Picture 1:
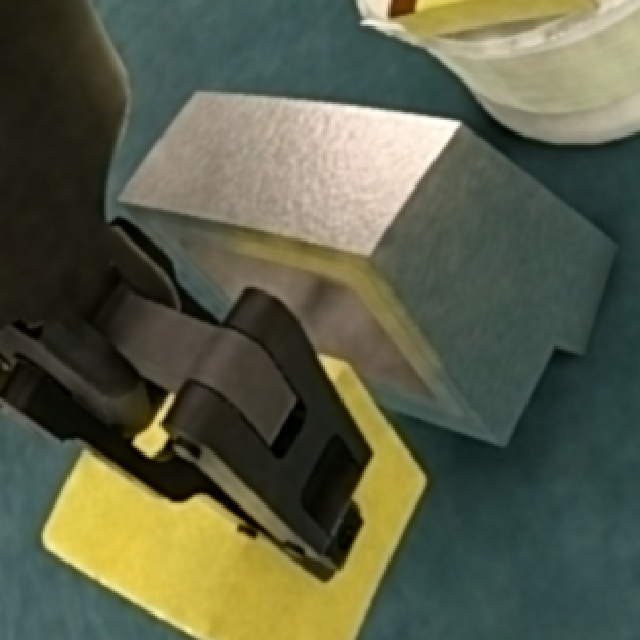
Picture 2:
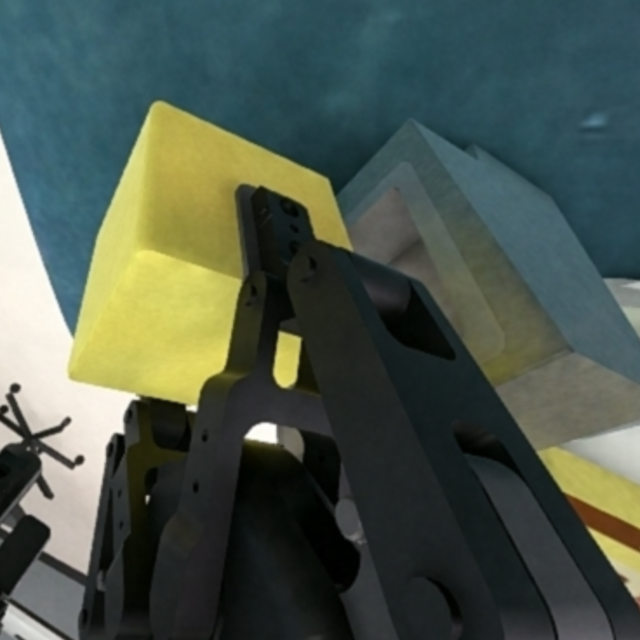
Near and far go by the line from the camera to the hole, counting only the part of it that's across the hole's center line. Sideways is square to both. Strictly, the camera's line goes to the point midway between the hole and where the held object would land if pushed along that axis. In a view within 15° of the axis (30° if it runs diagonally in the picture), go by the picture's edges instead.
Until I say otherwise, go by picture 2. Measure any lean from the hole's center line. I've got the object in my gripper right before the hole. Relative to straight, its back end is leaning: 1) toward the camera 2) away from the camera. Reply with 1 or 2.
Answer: 1

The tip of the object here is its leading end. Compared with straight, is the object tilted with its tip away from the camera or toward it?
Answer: It's tilted with its tip away from the camera.

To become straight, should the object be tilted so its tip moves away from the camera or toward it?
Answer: It should be tilted so its tip moves toward the camera.

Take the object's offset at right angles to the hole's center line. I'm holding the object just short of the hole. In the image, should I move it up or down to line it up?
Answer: up

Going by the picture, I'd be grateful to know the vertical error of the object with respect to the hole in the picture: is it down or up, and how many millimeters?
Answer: Down, 6 mm

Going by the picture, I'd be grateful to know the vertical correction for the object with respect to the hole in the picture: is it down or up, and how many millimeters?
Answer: Up, 6 mm

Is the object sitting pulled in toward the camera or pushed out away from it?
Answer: Pushed out away from the camera, 8 mm.

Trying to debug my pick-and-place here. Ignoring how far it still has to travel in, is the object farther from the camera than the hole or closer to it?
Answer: Farther

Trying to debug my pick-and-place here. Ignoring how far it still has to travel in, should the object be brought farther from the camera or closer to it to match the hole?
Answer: Closer

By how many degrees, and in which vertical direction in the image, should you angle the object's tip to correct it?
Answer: 3° down

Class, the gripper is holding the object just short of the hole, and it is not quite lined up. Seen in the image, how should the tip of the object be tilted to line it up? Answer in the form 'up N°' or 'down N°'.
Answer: down 3°
